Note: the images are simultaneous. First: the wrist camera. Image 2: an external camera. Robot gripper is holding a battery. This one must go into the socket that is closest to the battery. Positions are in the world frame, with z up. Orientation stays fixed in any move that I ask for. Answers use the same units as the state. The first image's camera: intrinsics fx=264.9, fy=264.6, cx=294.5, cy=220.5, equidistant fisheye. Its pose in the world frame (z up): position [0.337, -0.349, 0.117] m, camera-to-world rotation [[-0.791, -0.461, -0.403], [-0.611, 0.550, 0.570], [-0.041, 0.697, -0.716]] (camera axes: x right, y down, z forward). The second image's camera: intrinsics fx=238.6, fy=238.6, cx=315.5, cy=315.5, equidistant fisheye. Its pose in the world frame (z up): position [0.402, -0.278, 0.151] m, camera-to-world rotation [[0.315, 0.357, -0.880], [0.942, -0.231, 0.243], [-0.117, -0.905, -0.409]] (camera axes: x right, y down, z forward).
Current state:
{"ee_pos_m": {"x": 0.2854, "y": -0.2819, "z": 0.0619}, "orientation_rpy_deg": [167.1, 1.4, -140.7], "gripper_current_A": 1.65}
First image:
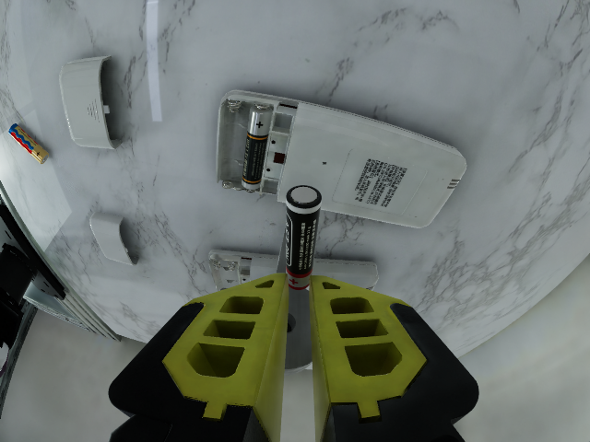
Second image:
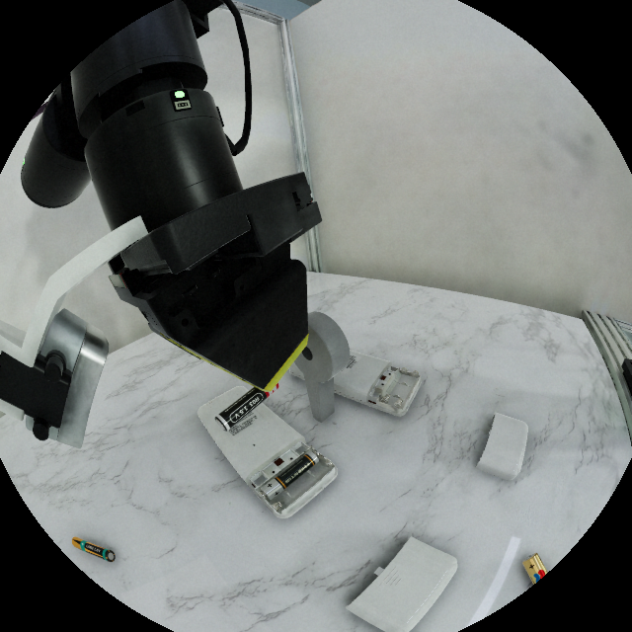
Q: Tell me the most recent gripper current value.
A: 1.65 A

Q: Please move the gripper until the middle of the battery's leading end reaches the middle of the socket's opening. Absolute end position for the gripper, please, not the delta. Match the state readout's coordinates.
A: {"x": 0.2733, "y": -0.2562, "z": 0.0679}
